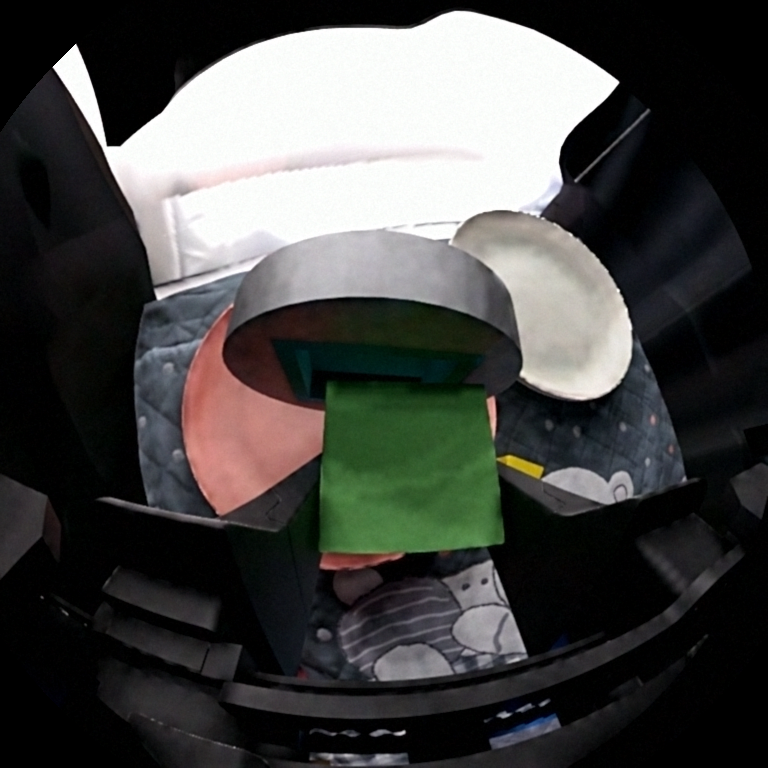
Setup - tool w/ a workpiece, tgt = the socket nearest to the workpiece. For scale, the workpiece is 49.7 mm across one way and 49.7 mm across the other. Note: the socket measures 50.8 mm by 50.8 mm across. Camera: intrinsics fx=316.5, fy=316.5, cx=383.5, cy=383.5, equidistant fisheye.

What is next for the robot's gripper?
Tilt the workpiece's tail end 2 degrees left and 9 degrees to the far side, pivoting on its leading end. Roll it 3 degrees clockwise, as seen from its tail end. Shift the workpiece 10.5 mm left and 4.6 mm to the near side. Then push it straight in.

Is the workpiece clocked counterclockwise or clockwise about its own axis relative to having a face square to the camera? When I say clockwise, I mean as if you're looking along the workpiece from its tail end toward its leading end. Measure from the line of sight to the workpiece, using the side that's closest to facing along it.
Clockwise

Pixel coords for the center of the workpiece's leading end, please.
(399, 413)

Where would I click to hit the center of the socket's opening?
(371, 383)

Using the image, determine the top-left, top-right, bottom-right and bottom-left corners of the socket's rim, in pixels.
(294, 349), (461, 361), (421, 404), (309, 397)

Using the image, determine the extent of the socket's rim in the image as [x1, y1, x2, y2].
[294, 349, 461, 404]

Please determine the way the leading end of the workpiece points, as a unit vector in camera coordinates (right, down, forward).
[-0.02, -0.88, 0.48]

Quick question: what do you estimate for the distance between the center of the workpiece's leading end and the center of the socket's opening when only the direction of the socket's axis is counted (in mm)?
10.1

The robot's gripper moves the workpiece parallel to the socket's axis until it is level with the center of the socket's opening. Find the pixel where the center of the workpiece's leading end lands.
(399, 387)

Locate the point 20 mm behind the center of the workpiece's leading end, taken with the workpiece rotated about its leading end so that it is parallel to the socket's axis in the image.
(398, 466)

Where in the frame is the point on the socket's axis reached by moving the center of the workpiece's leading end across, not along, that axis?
(370, 409)

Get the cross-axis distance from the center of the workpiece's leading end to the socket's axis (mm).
11.5
